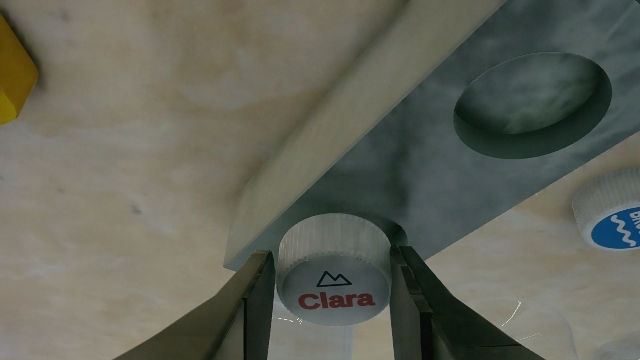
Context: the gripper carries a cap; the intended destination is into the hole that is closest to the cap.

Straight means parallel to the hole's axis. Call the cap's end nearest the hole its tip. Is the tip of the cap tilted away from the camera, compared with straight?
Yes
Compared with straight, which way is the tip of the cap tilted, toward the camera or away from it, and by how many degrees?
Away from the camera, 14°
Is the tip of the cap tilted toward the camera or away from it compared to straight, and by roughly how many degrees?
Away from the camera, 14°
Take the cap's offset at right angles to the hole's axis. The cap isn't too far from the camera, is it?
No, it isn't.
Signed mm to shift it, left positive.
-4.9 mm
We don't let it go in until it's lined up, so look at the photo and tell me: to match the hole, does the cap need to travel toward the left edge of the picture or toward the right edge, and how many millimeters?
Toward the right edge, 4.9 mm
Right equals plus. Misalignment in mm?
-4.9 mm
